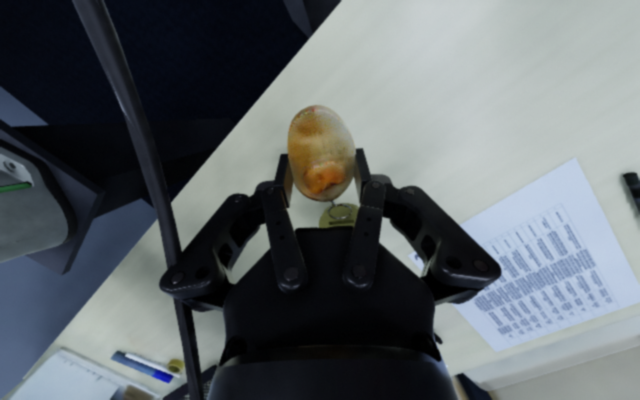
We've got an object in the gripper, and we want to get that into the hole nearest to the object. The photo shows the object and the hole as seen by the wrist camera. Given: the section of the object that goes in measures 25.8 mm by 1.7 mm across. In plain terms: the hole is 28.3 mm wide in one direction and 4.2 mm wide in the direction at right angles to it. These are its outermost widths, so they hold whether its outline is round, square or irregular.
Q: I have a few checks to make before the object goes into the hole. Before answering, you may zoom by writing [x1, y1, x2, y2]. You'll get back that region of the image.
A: [290, 140, 390, 240]
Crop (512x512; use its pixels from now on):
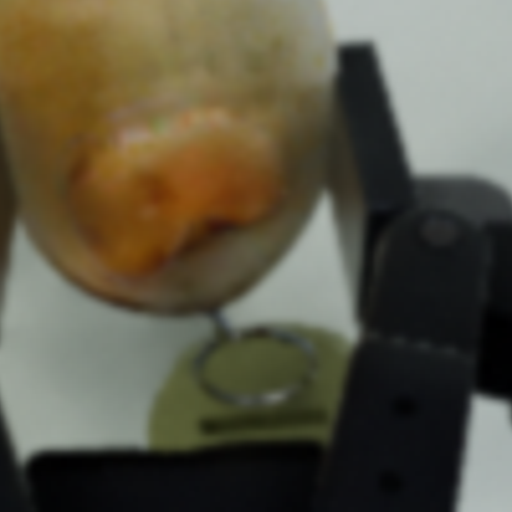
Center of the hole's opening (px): (262, 422)
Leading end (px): (260, 403)
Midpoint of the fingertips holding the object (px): (165, 107)
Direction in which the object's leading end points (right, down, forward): [0.15, 0.62, 0.77]
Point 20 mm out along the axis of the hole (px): (253, 369)
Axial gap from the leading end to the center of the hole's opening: 0.0039 m
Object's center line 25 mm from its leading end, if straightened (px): (248, 334)
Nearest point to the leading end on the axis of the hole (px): (260, 412)
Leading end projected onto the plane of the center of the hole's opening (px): (261, 412)

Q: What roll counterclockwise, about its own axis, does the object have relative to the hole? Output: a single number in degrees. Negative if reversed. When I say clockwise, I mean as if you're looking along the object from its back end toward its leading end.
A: 1

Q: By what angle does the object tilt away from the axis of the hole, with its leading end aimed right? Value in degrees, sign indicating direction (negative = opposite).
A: -1
